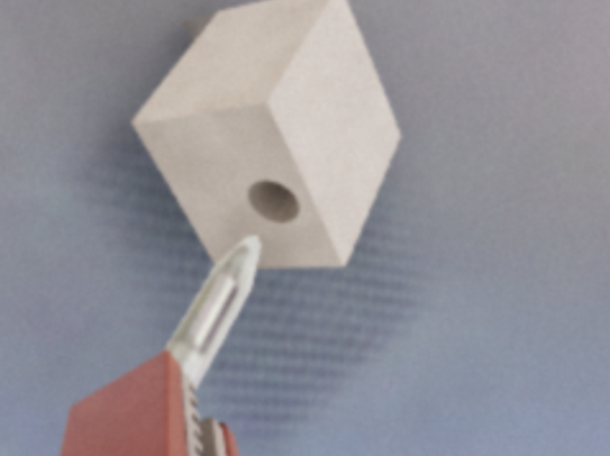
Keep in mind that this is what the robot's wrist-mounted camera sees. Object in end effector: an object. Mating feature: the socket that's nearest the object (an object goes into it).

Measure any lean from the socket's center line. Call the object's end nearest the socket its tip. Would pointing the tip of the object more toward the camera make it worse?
No

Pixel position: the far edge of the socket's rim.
(264, 218)

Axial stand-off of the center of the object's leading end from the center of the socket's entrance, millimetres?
5.6 mm

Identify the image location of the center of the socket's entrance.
(273, 202)

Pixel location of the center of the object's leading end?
(255, 237)

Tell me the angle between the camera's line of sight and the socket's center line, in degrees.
47.7°

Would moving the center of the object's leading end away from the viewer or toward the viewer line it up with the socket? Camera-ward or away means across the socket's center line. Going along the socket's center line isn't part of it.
Toward

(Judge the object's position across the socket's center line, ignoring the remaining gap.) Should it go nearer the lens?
Yes

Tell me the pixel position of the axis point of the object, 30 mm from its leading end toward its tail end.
(197, 339)

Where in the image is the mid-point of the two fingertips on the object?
(153, 426)

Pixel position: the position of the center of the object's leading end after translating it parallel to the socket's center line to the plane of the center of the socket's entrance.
(265, 218)
